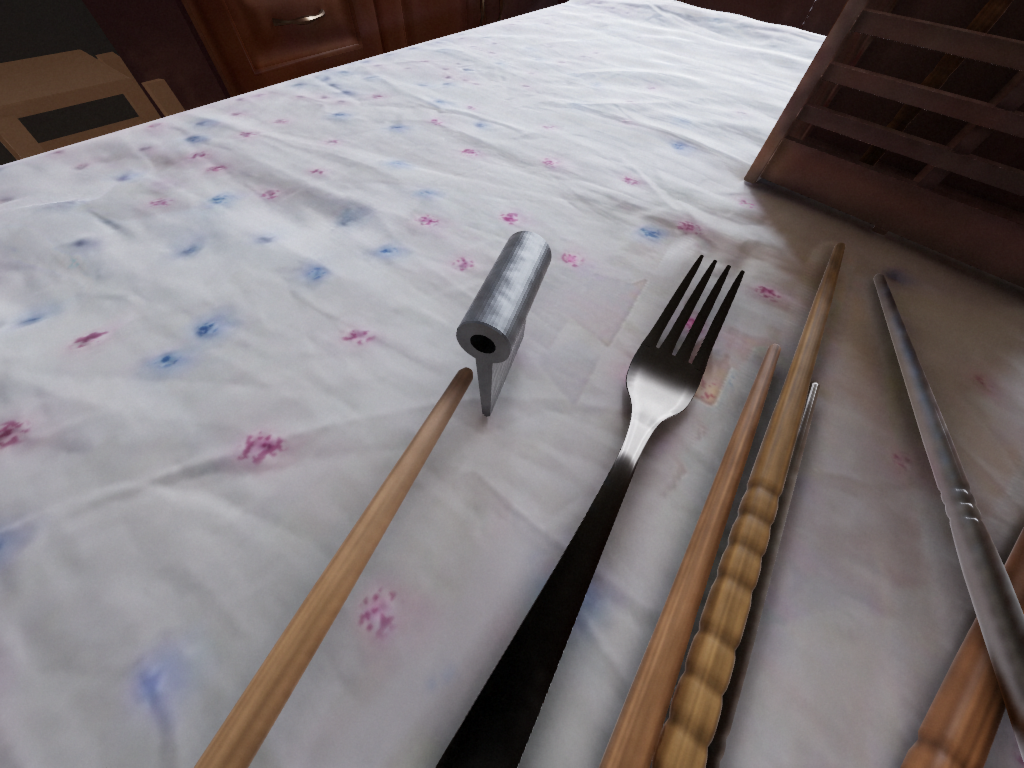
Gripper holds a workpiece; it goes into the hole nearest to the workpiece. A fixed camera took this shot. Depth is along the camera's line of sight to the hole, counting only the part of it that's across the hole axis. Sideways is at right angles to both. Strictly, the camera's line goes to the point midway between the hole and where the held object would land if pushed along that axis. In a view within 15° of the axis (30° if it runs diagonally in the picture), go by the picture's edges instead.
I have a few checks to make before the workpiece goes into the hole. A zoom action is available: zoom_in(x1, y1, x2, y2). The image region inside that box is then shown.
zoom_in(360, 330, 520, 490)
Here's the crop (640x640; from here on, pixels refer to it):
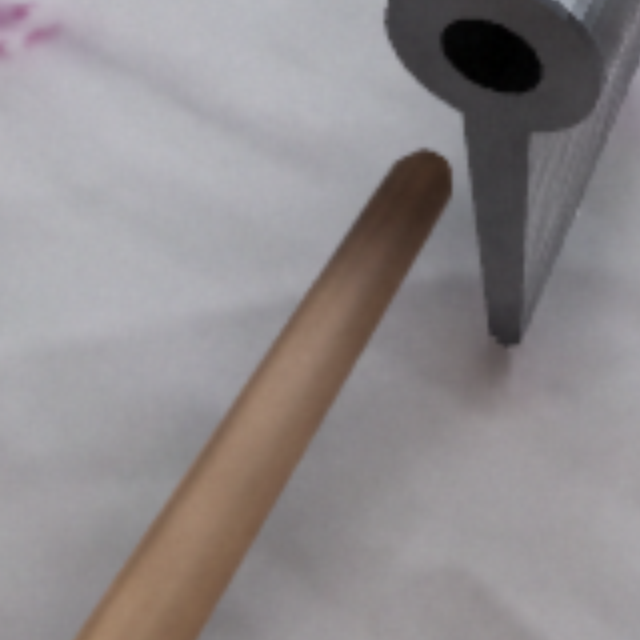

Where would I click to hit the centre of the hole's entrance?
[491, 57]

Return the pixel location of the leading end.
[433, 162]

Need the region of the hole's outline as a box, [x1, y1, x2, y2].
[441, 18, 542, 93]

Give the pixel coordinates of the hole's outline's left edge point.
[441, 31]

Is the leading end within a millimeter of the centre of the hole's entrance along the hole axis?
no

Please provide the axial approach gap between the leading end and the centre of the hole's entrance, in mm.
5.2

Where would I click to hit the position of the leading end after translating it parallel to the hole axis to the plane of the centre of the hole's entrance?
[466, 97]

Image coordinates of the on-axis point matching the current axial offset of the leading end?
[457, 124]

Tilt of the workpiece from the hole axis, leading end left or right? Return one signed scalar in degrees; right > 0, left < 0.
4

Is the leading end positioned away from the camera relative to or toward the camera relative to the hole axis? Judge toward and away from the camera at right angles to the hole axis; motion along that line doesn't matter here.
away

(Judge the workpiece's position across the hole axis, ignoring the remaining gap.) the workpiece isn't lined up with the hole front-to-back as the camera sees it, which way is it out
back, away from the camera

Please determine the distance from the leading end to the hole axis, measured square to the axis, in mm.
4.9
